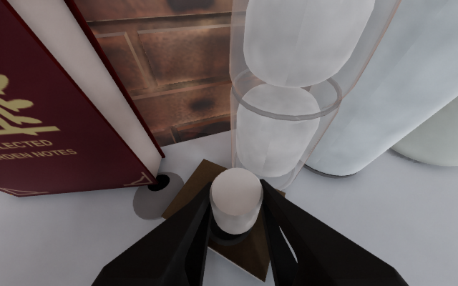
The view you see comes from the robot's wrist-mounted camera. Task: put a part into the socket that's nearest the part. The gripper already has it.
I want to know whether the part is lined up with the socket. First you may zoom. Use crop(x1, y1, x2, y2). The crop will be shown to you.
crop(190, 170, 290, 270)
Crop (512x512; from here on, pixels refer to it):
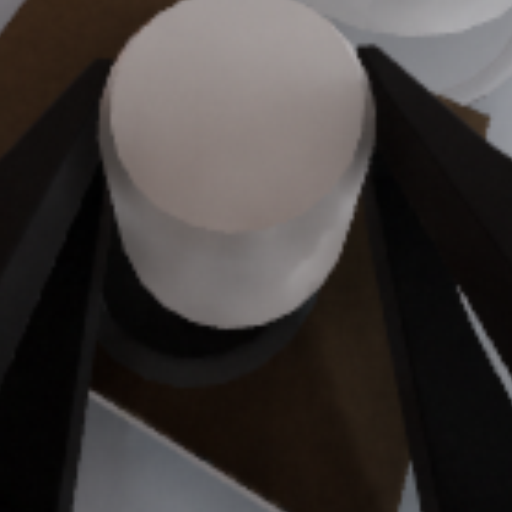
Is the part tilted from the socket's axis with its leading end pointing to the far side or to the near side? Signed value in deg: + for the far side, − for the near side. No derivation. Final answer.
-4
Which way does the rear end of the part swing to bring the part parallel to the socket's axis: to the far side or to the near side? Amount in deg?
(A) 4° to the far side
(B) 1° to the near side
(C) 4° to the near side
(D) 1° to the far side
C
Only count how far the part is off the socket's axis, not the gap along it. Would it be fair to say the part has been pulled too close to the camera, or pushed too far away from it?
pushed
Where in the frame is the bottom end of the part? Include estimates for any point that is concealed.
(234, 189)
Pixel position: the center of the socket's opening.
(198, 218)
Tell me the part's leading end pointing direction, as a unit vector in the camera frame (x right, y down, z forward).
[0.02, 0.72, 0.69]
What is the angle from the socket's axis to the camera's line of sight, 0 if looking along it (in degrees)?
16
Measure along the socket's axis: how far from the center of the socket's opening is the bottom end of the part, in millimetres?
9.6 mm
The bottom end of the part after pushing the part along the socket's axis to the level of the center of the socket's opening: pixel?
(233, 208)
